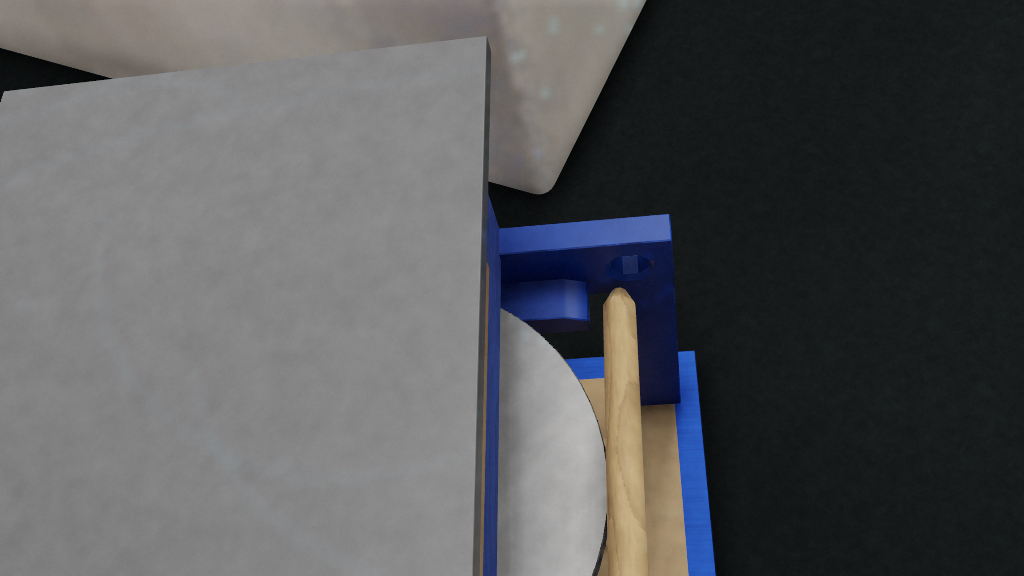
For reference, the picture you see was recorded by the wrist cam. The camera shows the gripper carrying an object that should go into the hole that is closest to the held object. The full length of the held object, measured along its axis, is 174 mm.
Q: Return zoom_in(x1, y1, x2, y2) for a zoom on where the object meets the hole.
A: zoom_in(540, 220, 720, 400)
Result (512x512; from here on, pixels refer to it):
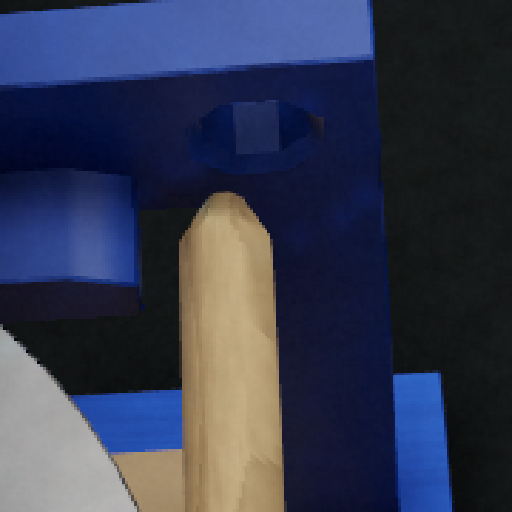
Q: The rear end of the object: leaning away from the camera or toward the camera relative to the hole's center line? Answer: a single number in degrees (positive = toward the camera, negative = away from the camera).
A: 14
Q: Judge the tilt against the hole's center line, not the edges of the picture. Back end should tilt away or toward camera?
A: away
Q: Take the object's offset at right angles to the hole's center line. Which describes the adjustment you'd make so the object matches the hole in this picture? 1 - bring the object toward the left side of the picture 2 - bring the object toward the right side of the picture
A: 2
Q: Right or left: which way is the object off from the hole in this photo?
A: It's off to the left.
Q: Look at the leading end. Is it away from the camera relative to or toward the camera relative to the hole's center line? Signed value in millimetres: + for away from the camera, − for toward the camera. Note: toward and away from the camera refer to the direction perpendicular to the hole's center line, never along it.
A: 6.9
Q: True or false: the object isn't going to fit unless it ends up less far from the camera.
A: True
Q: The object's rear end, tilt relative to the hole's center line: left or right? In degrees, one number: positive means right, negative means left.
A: -1
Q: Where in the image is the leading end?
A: (224, 203)
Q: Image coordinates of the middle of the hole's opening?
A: (256, 137)
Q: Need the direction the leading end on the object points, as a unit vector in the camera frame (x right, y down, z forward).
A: [0.05, -0.72, 0.69]
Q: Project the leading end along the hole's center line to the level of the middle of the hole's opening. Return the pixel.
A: (223, 178)
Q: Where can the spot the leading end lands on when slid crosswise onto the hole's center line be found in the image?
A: (257, 162)
